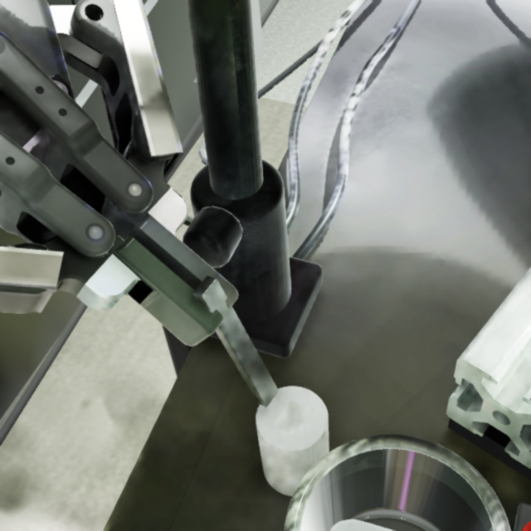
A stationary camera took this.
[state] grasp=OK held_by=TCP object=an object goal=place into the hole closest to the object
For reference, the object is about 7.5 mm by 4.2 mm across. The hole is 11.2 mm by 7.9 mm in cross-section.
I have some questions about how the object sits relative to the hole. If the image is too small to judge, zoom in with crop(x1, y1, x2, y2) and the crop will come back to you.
crop(200, 320, 330, 450)
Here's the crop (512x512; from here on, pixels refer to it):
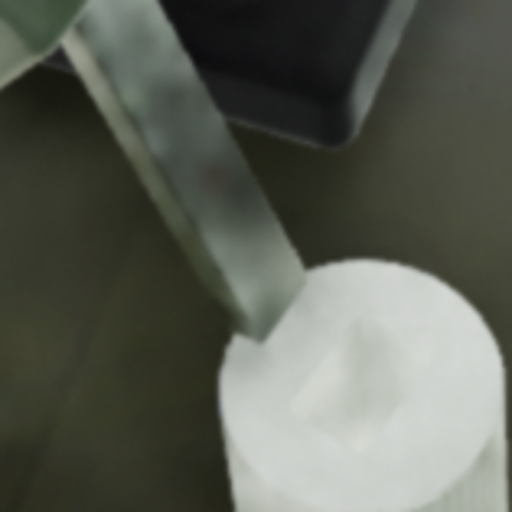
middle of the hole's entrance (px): (360, 383)
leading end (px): (270, 306)
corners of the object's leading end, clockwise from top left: (276, 265), (312, 280), (264, 347), (227, 331)
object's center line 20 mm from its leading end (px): (190, 166)
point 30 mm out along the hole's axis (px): (344, 195)
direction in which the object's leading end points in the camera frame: [0.33, 0.68, 0.66]
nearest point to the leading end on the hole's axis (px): (358, 362)
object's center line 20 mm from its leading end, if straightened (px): (253, 180)
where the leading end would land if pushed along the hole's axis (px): (272, 327)
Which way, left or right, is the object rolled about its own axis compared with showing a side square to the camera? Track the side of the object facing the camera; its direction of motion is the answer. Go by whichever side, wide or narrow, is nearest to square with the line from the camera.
right
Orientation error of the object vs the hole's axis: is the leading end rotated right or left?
right
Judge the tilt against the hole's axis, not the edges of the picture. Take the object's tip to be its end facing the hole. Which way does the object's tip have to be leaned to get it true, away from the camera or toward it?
Away
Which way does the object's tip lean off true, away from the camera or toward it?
Toward
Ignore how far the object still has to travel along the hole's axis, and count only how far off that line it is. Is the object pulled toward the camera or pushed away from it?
pushed
